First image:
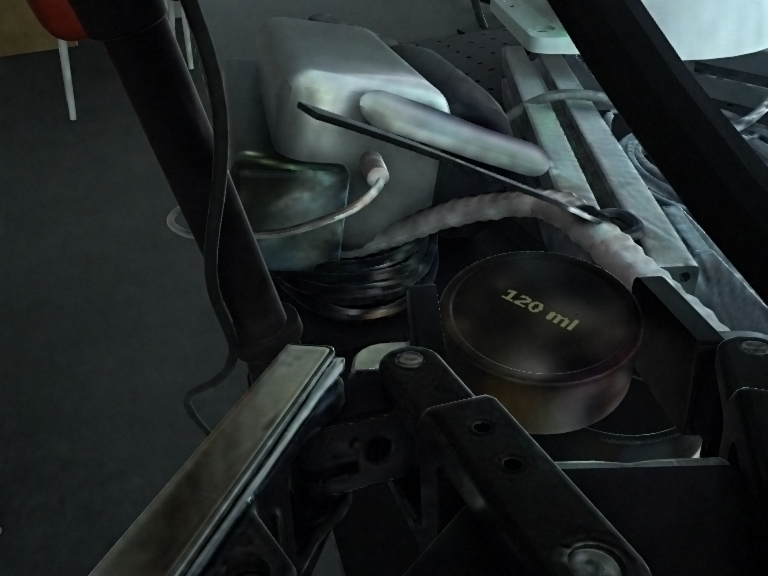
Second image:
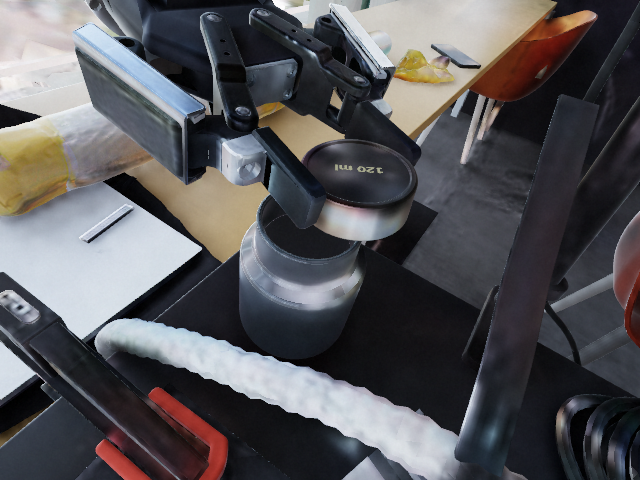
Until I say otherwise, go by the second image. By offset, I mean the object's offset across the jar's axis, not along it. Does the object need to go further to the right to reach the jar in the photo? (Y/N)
N
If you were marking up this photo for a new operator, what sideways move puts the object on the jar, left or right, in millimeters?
Left, 15.4 mm
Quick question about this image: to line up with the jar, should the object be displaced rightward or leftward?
It should be displaced leftward.
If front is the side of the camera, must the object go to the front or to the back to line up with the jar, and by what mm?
To the front, 13.5 mm.
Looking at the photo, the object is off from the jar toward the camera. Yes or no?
No
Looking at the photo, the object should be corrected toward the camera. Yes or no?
Yes
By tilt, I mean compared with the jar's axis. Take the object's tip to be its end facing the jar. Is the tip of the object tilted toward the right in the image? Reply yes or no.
yes
